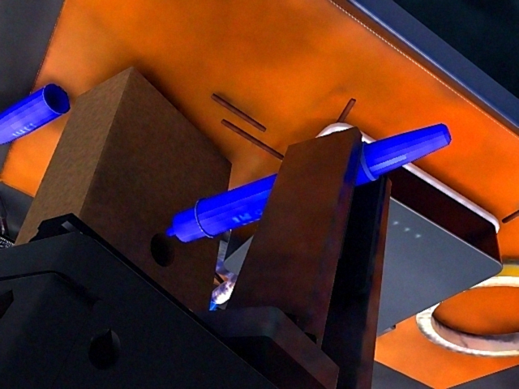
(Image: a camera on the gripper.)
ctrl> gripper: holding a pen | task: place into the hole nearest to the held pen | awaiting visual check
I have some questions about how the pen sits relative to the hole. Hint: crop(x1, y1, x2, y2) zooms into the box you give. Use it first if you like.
crop(100, 180, 270, 350)
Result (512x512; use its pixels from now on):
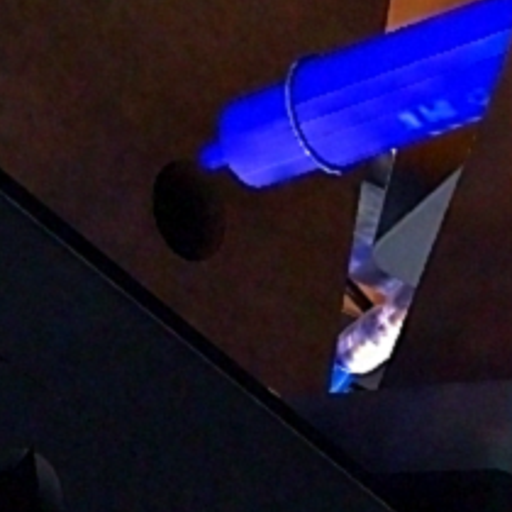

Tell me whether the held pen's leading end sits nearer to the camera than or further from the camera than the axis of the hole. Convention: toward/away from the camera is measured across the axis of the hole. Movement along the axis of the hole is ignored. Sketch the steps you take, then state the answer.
Leading end at [202, 160], hole at [190, 210]
Gap along the axis ≈ 7.4 mm
Pushed straight in, it lands at [161, 173]
Its miss has a component of 16.9 px nearer to the camera
Scale that way ≈ 5.05 px/mm
Offset = 16.9 / 5.05 = 3.3 mm
Answer: nearer

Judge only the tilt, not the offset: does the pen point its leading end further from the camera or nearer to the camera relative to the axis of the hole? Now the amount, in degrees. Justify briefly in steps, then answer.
If it were straight, the pen would be seen about 50° from end-on
It's seen about 51° from end-on
Its tail end leans 51 - 50 = 1° further from the camera, so its leading end points nearer to the camera
Answer: nearer, 1 degree

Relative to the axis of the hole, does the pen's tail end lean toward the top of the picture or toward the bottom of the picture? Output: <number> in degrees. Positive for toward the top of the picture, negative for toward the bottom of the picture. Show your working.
Leading end at [202, 160]
30 mm back along its center line: [387, 95]
If it were straight, that would be at [387, 101]
The difference has a component of 5.6 px toward the top of the picture
At about 8.26 px/mm, that's 5.6 / 8.26 = 0.7 mm
Its tail end leans asin(0.7 / 30) = 1° that way, so its leading end points toward the bottom of the picture
Answer: 1

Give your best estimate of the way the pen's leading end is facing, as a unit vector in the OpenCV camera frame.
[-0.83, 0.30, 0.47]

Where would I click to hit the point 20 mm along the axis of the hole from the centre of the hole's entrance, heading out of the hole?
[305, 175]
